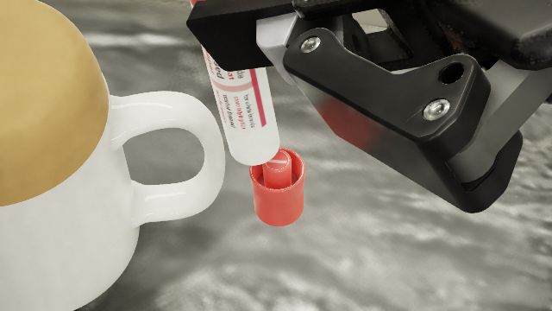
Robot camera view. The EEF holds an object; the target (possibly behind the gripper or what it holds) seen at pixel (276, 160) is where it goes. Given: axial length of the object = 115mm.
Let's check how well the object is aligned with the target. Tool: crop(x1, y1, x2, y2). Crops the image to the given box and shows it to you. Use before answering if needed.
crop(200, 70, 310, 180)
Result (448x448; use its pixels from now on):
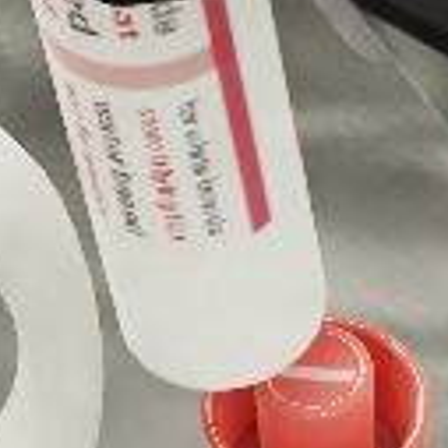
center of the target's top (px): (313, 369)
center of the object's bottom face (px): (224, 308)
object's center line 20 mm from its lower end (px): (189, 160)
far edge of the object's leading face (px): (219, 224)
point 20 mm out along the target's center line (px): (305, 215)
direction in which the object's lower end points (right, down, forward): [0.12, 0.57, 0.81]
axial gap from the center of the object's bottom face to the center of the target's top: 1 mm
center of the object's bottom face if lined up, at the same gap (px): (313, 359)
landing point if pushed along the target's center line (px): (224, 317)
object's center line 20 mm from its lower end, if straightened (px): (212, 153)

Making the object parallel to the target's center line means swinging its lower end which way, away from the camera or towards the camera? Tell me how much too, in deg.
1.3° towards

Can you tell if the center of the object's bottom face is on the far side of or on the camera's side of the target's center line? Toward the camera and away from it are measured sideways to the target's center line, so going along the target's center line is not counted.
far side

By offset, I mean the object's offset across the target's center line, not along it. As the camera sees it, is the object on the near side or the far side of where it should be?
the far side

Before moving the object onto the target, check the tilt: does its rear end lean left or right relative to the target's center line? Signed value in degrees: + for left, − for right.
+5.3
